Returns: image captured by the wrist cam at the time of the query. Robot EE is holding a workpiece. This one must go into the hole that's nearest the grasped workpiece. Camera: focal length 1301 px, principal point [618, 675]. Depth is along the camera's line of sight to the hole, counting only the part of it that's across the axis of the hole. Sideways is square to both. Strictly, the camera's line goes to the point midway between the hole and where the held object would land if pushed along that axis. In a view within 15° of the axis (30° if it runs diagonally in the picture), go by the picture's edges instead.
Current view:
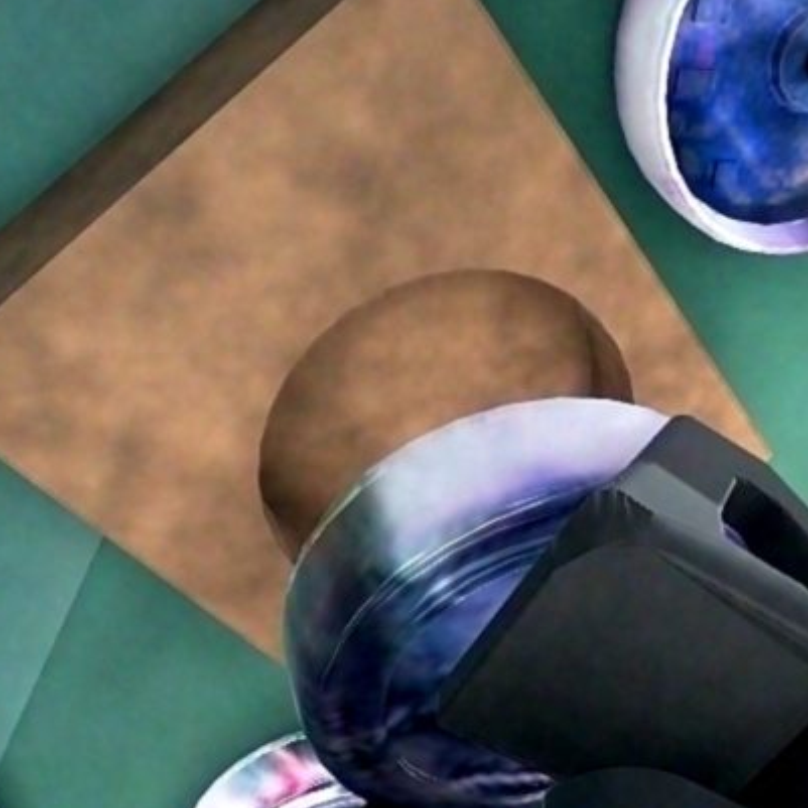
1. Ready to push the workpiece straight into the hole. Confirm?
Not yet. Swing the workpiece's tail end 8.4° to the right and 6.5° nearer to the camera, pivoting on its leading end. Shift the workpiece 2 mm to the right and 17 mm further from the camera. Then guide it straight in.
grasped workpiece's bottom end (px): [522, 584]
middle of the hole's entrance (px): [456, 458]
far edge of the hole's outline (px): [535, 581]
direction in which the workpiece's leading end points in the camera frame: [-0.32, -0.74, 0.59]
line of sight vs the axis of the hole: 35.7°
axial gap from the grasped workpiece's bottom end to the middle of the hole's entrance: 56 mm
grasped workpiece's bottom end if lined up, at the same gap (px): [584, 653]
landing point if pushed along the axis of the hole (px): [398, 390]
